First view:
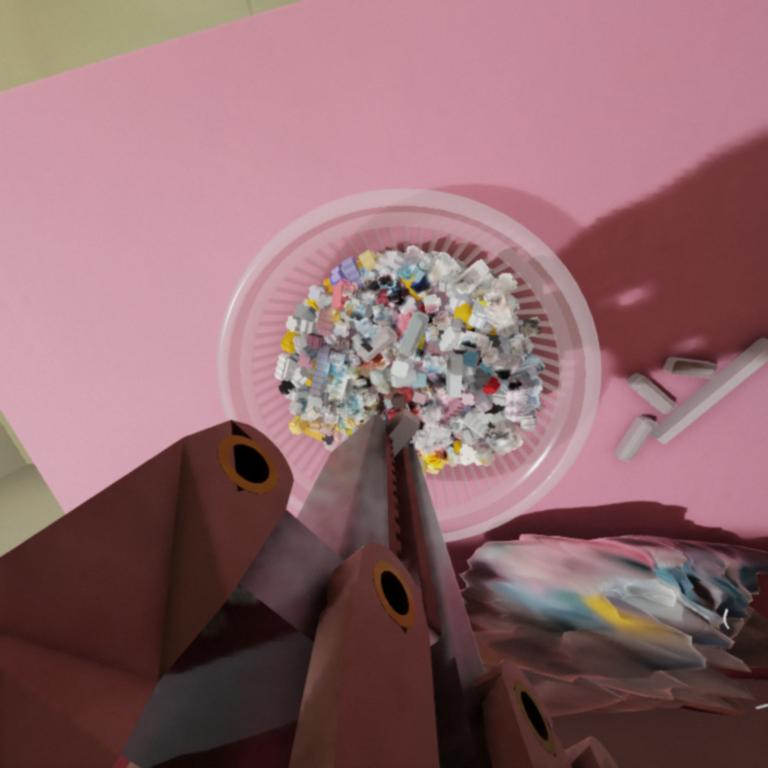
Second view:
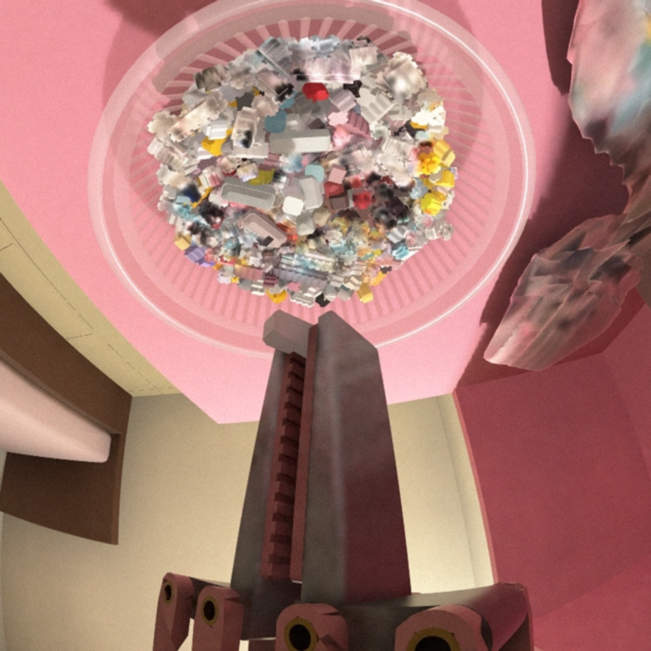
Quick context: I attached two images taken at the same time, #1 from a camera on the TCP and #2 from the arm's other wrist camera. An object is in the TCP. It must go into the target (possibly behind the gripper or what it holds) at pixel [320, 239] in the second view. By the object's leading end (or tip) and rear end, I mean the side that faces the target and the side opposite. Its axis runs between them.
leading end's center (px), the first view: (390, 434)
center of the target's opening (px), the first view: (395, 405)
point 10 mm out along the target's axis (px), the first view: (393, 416)
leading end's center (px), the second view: (302, 329)
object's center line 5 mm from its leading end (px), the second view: (302, 345)
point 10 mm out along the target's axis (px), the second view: (323, 259)
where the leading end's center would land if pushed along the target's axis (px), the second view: (296, 237)
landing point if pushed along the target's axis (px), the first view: (399, 388)
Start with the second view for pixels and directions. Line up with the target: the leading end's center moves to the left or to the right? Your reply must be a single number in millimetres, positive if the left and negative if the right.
-8
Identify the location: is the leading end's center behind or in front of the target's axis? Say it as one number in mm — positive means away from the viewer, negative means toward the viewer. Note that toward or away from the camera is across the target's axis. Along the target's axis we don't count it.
-2
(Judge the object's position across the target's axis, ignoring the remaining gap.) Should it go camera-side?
No.
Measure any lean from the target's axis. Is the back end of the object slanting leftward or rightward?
It slants leftward.
